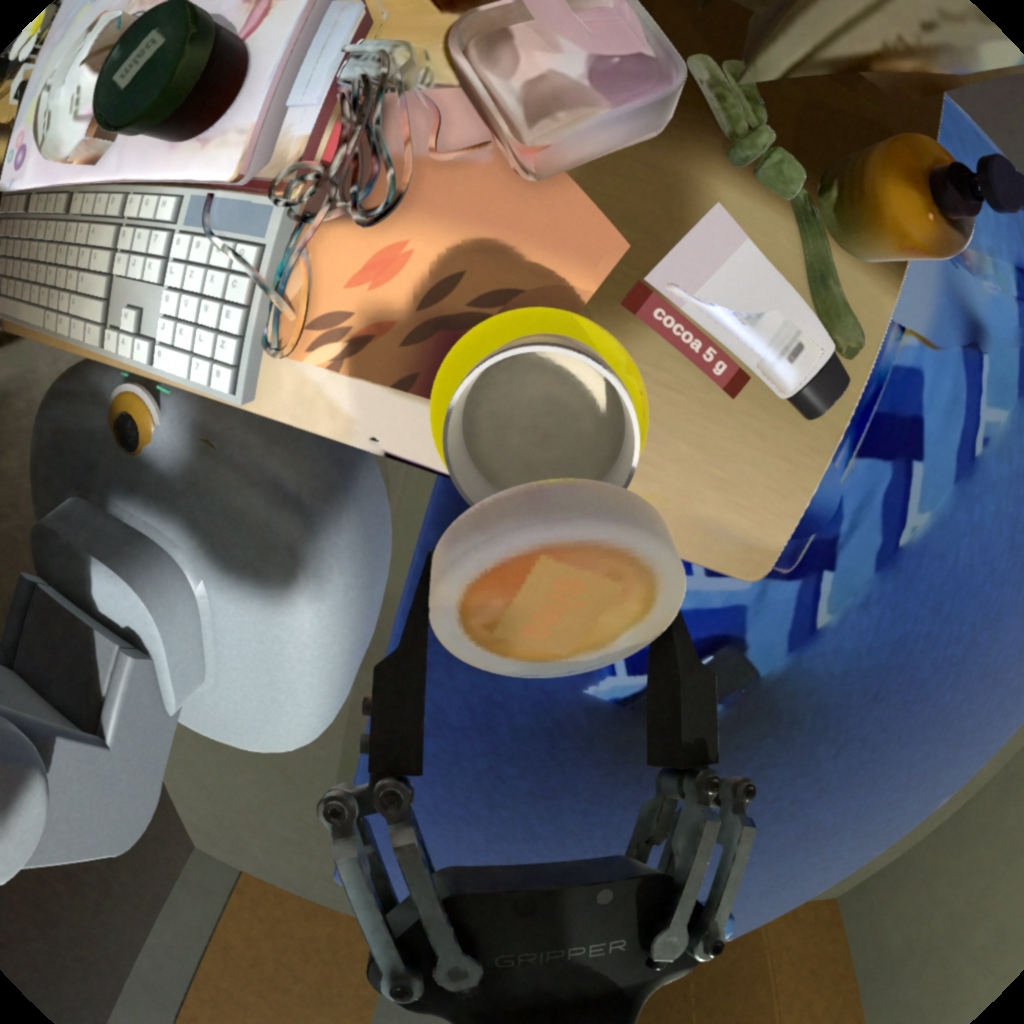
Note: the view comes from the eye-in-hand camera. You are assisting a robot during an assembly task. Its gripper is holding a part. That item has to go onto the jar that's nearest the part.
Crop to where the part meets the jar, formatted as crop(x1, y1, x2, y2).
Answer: crop(220, 200, 770, 750)
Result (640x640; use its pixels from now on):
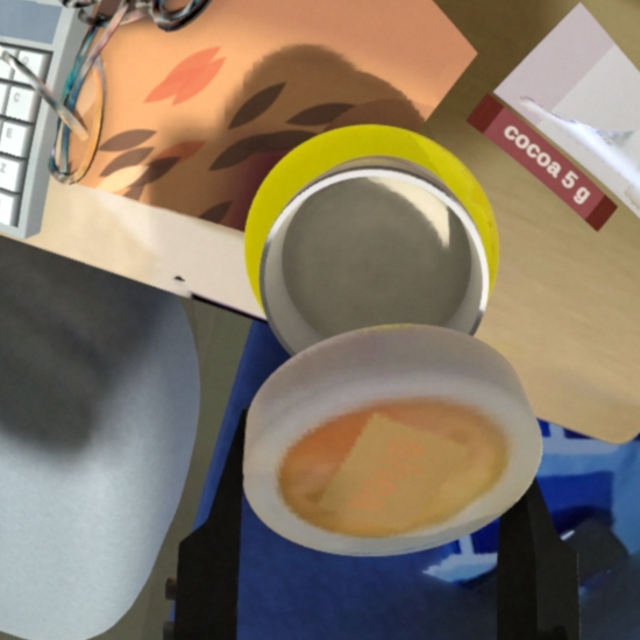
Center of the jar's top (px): (372,286)
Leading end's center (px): (388,434)
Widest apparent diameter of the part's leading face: 281 px
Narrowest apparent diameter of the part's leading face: 183 px
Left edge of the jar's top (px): (258,279)
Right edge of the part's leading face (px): (520,425)
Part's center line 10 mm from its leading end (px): (393,466)
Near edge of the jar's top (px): (379,169)
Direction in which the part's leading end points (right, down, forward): [-0.07, -0.67, 0.74]
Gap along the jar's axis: 25.4 mm
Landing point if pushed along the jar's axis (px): (390,387)
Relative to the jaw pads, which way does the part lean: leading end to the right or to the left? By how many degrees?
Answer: 0°
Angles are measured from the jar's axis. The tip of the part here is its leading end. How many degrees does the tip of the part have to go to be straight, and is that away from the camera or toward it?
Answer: 18°, away from the camera
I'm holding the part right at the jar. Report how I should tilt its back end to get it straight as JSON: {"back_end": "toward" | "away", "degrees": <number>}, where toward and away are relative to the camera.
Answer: {"back_end": "toward", "degrees": 18}
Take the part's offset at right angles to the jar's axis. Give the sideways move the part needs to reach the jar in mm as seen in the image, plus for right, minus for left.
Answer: -6.8 mm
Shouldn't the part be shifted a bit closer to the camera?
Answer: Yes
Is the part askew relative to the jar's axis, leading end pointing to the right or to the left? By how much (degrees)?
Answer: 10° left
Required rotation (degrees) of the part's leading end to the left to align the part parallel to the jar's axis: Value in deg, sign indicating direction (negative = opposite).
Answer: -10
